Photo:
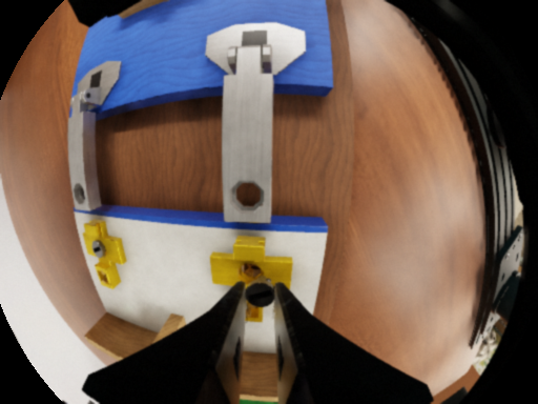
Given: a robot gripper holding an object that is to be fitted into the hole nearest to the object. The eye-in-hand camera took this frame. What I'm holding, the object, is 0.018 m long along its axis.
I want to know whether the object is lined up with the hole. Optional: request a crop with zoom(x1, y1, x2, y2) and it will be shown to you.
zoom(210, 220, 320, 330)
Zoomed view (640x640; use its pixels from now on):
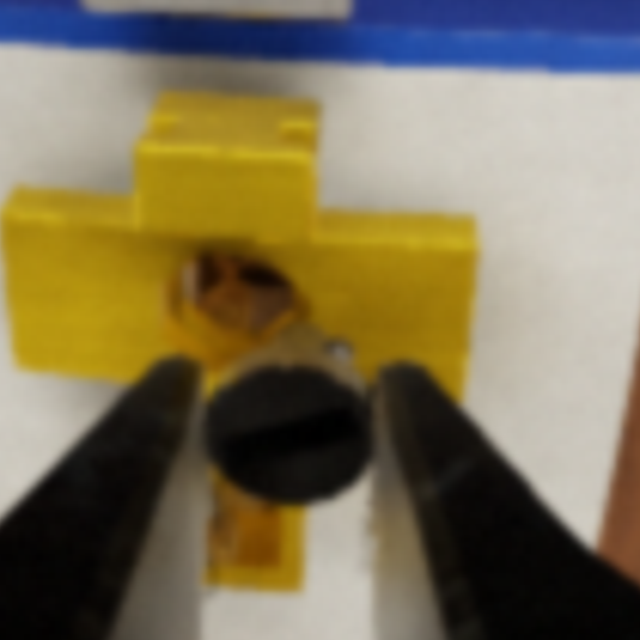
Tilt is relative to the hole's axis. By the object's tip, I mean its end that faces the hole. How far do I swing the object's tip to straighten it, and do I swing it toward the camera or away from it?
9°, toward the camera
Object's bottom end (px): [302, 343]
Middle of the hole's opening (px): [232, 317]
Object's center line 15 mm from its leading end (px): [292, 419]
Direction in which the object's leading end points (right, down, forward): [0.03, -0.08, 1.00]
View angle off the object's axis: 27°
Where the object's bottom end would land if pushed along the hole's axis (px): [305, 323]
